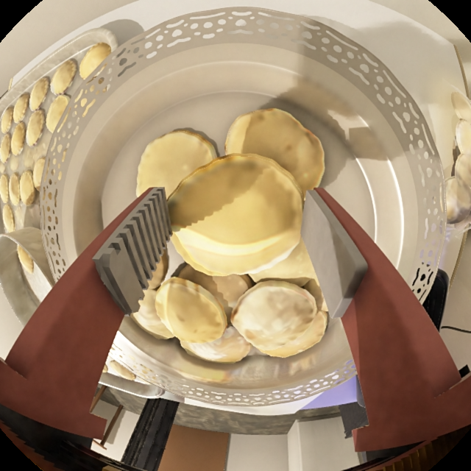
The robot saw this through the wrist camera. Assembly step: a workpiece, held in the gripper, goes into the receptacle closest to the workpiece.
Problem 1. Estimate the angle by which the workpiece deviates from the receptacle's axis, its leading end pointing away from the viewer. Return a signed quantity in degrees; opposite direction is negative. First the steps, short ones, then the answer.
If it were straight, the workpiece would be seen about 14° from end-on
It's seen about 18° from end-on
Its tail end leans 18 - 14 = 4° away from the viewer, so its leading end points toward the viewer
=> -4
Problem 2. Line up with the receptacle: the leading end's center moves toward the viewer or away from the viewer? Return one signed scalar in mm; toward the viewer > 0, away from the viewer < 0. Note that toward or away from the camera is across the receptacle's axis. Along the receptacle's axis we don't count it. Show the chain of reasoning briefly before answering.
Leading end at (234, 219), receptacle at (226, 252)
Gap along the axis ≈ 20.3 mm
Pushed straight in, it lands at (238, 210)
Its miss has a component of 44.1 px toward the viewer
Scale that way ≈ 1.92 px/mm
Offset = 44.1 / 1.92 = 23.0 mm
=> -23.0
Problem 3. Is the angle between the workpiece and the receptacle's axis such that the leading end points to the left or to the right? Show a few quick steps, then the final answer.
Leading end at (234, 219)
10 mm back along its center line: (233, 228)
If it were straight, that would be at (232, 225)
The difference has a component of 2.6 px to the right
At about 2.91 px/mm, that's 2.6 / 2.91 = 0.9 mm
Its tail end leans asin(0.9 / 10) = 5° that way, so its leading end points to the left
=> Left
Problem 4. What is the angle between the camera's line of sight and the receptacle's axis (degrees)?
23
